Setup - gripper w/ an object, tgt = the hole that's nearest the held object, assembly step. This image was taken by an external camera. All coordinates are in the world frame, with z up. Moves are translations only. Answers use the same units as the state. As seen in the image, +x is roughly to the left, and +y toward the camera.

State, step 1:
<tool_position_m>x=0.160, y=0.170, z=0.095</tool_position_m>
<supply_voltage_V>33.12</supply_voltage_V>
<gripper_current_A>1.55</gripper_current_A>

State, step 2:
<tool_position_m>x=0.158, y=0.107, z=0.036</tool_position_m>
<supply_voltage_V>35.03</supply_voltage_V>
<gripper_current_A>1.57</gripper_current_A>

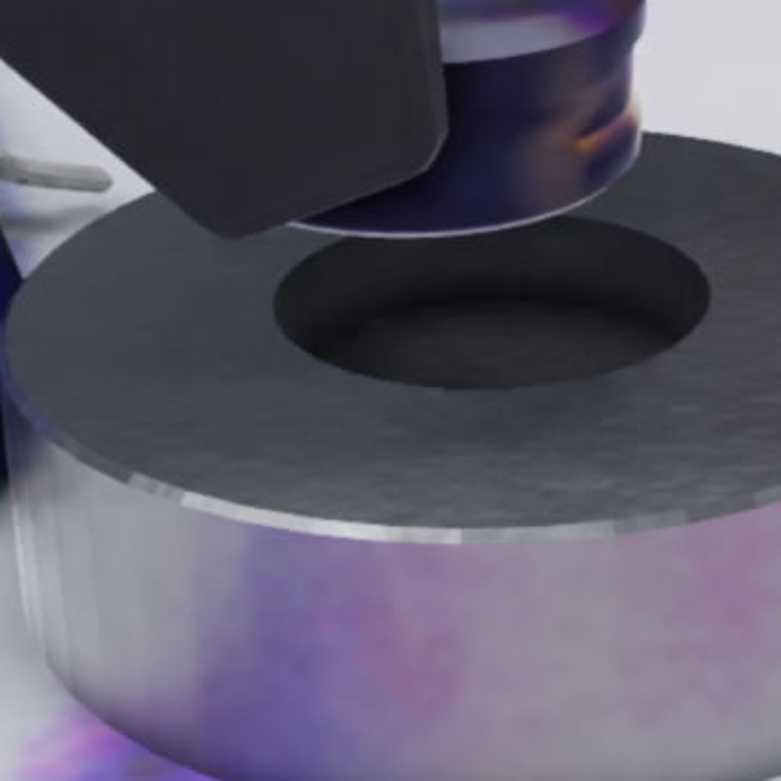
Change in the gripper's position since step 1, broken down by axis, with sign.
x=-0.002, y=-0.063, z=-0.059
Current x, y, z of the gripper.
x=0.158, y=0.107, z=0.036
